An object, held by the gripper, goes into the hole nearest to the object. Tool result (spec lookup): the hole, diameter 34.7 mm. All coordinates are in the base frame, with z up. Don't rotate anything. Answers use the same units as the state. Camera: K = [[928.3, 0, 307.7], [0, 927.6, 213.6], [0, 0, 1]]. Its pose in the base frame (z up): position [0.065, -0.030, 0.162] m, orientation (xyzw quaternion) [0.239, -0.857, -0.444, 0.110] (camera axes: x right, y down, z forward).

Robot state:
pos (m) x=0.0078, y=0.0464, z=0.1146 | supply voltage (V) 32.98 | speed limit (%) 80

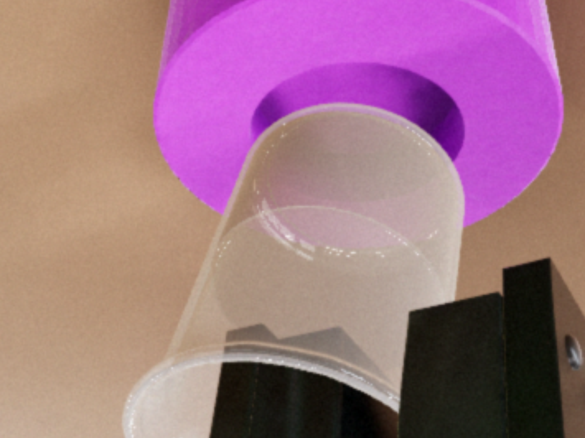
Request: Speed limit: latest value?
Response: 80%

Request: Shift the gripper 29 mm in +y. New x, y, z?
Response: x=0.0078, y=0.0754, z=0.1146
